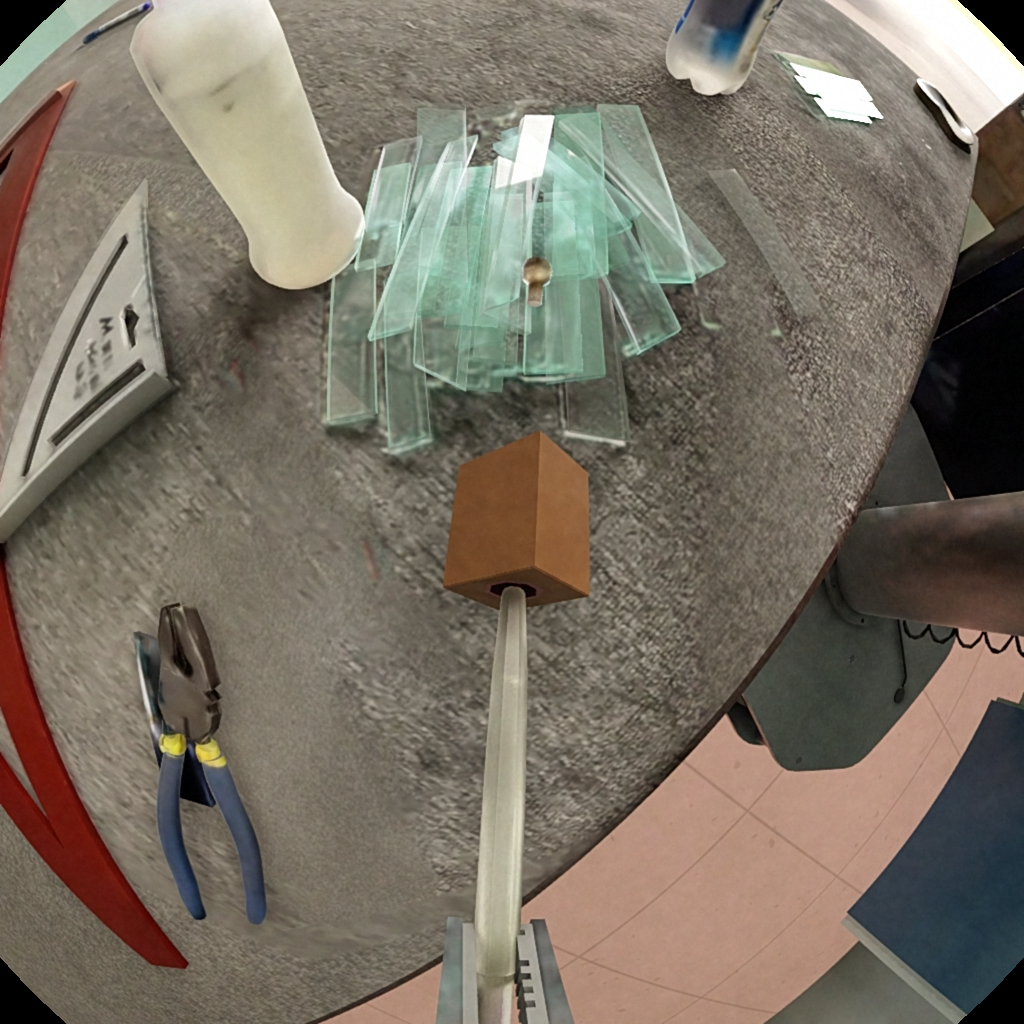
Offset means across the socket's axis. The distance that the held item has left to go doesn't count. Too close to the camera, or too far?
Too close.
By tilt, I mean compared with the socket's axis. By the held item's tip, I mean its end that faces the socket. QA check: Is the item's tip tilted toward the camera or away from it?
The tip is tilted 10° away from the camera.
